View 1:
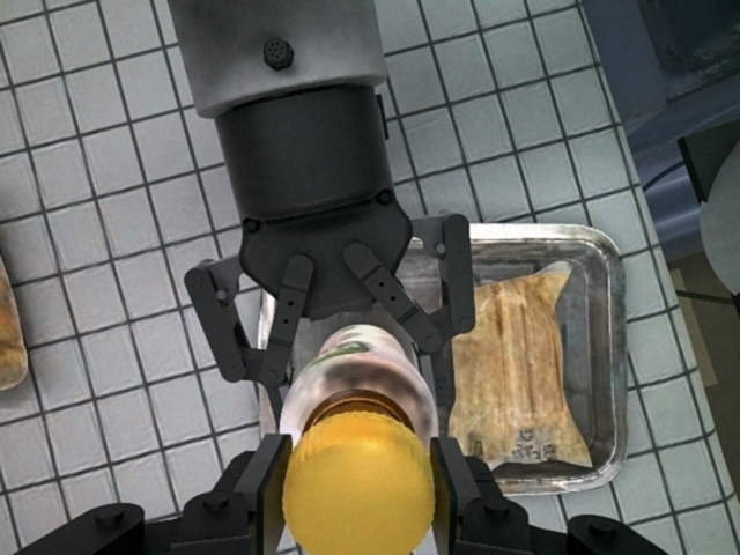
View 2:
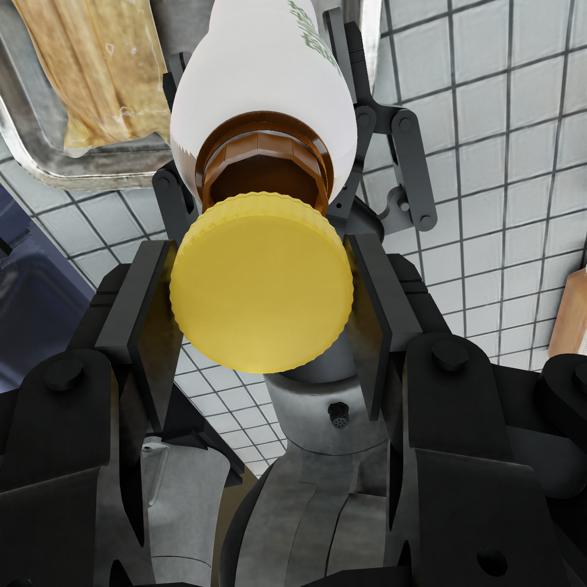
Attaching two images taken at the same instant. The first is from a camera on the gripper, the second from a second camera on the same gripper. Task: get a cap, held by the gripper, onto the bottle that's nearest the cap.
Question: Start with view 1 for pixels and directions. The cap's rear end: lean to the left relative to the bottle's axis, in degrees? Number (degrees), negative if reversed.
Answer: 0.4
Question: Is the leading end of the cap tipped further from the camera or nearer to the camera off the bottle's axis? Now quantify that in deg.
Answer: 15.7° nearer
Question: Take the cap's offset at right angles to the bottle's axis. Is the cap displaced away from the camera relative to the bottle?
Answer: No
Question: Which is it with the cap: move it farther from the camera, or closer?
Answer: Move it farther from the camera, 3.2 mm.
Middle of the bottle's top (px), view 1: (357, 462)
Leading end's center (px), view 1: (359, 476)
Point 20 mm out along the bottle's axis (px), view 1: (357, 484)
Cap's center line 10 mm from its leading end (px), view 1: (358, 499)
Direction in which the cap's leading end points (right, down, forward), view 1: [0.00, -0.24, 0.97]
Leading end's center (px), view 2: (263, 275)
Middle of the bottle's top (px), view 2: (265, 209)
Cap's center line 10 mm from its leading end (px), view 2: (262, 294)
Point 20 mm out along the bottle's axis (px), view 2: (265, 255)
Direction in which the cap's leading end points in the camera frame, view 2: [-0.06, -0.45, 0.89]
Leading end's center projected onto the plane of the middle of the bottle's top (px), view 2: (263, 219)
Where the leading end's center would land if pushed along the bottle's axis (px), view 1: (360, 451)
